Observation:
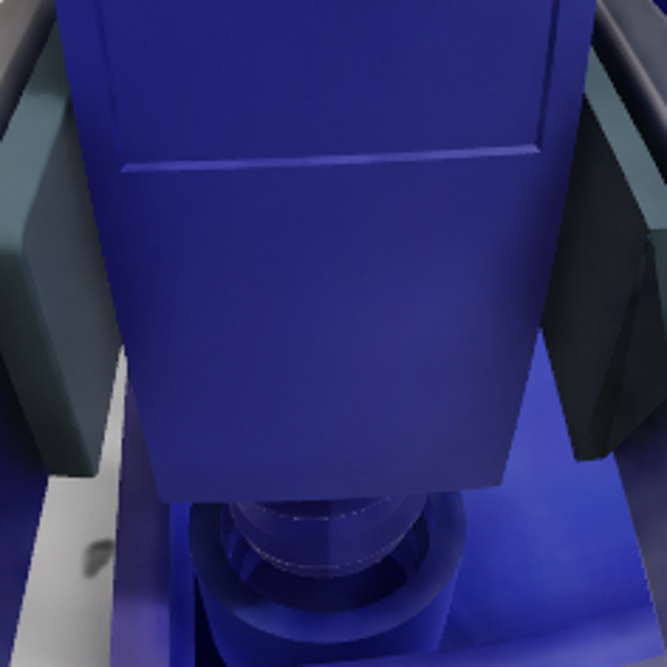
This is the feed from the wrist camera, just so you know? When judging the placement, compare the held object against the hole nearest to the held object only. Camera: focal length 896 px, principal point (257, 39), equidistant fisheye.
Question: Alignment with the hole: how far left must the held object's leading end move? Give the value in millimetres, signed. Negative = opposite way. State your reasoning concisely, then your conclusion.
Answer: Leading end at (323, 506), hole at (327, 520)
Gap along the axis ≈ 0.5 mm
Pushed straight in, it lands at (323, 507)
Its miss has a component of 2.9 px left
Scale that way ≈ 8.52 px/mm
Offset = 2.9 / 8.52 = 0.3 mm
=> -0.3
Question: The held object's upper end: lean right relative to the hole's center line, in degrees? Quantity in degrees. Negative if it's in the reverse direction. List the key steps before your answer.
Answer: Leading end at (323, 506)
50 mm back along its center line: (321, 176)
If it were straight, that would be at (315, 174)
The difference has a component of 5.8 px right
At about 12.38 px/mm, that's 5.8 / 12.38 = 0.5 mm
Its upper end leans asin(0.5 / 50) = 1° that way, so its leading end points left
=> +1
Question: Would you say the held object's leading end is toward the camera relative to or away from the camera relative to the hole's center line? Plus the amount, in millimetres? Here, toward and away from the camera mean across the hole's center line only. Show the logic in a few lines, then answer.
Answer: Leading end at (323, 506), hole at (327, 520)
Gap along the axis ≈ 0.5 mm
Pushed straight in, it lands at (323, 507)
Its miss has a component of 12.2 px away from the camera
Scale that way ≈ 6.95 px/mm
Offset = 12.2 / 6.95 = 1.8 mm
=> 1.8 mm away
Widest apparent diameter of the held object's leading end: 174 px
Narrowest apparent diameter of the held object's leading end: 142 px
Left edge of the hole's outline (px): (219, 520)
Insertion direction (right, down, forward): [0.06, 0.88, 0.47]
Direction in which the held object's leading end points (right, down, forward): [0.05, 0.88, 0.48]
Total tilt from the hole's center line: 1°
